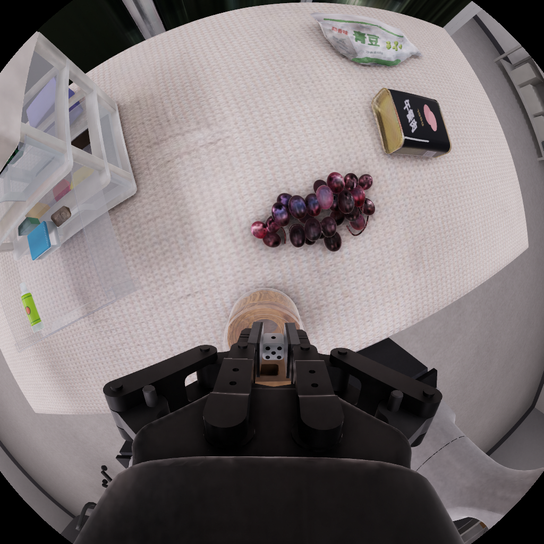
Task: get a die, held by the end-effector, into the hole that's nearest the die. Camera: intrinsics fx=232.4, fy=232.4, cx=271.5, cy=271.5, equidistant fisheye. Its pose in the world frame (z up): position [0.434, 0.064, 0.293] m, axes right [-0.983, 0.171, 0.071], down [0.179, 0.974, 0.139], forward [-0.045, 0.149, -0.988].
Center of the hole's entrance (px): (267, 369)
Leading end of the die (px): (273, 354)
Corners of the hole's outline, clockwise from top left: (256, 364), (278, 363), (280, 375), (256, 375)
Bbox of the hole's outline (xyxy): [256, 363, 280, 375]
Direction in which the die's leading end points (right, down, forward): [-0.02, 0.95, 0.31]
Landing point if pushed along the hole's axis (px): (272, 366)
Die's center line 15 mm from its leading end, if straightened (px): (273, 336)
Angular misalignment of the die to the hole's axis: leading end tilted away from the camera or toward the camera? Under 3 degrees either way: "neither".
Away
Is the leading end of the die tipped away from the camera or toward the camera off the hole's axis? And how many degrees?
Away, 10.2 degrees
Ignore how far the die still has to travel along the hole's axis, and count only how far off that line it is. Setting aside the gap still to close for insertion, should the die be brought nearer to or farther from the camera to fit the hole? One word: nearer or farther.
nearer
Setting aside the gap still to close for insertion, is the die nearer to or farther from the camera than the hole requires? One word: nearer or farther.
farther
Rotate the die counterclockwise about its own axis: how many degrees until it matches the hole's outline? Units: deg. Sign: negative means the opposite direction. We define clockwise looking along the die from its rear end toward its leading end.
2.2
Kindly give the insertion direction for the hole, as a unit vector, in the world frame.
[0.19, 0.98, 0.00]
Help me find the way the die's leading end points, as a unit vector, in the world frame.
[0.18, 0.97, -0.18]
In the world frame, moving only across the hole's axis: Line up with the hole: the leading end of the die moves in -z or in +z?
+z
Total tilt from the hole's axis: 10.2 degrees
